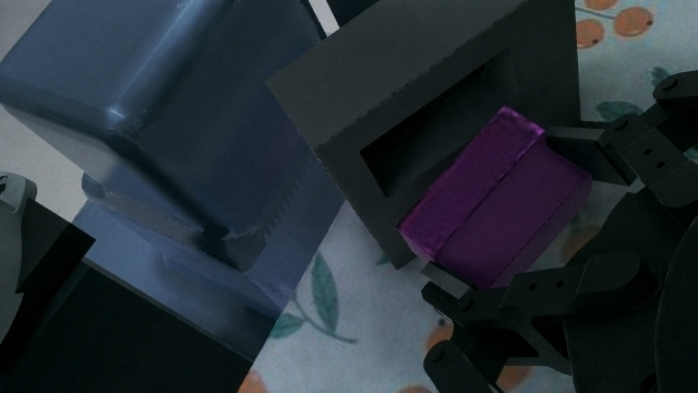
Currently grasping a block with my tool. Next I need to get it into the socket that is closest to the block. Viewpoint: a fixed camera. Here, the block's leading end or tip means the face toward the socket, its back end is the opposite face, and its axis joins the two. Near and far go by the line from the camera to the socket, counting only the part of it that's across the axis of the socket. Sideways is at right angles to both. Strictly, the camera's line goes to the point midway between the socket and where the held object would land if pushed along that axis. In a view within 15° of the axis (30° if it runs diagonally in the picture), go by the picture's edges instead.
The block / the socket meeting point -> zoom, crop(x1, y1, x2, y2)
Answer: crop(310, 0, 650, 340)
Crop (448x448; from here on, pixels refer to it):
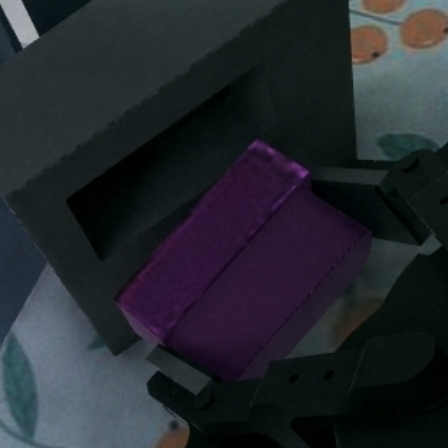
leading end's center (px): [193, 238]
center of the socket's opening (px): [177, 166]
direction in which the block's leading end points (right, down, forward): [-0.67, -0.56, 0.48]
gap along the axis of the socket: 11.1 mm
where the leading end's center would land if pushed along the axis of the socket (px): [173, 216]

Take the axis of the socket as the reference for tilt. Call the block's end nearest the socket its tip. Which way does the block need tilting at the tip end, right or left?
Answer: Right

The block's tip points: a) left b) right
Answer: a

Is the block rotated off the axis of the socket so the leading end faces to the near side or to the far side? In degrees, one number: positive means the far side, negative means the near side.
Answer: -9

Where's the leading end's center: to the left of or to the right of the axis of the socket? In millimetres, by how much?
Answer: 10.8 mm left

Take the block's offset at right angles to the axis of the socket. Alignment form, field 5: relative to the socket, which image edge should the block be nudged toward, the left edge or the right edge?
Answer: Right edge

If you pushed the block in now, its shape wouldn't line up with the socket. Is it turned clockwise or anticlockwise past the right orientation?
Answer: It's turned anticlockwise past it.

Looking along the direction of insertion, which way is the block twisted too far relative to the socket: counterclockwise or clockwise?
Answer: counterclockwise

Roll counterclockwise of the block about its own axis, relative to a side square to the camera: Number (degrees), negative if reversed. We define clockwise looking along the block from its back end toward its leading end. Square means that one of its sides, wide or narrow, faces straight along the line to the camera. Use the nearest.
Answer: -14

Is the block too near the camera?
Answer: No

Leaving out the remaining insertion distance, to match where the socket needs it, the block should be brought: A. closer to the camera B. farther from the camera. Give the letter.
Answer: A
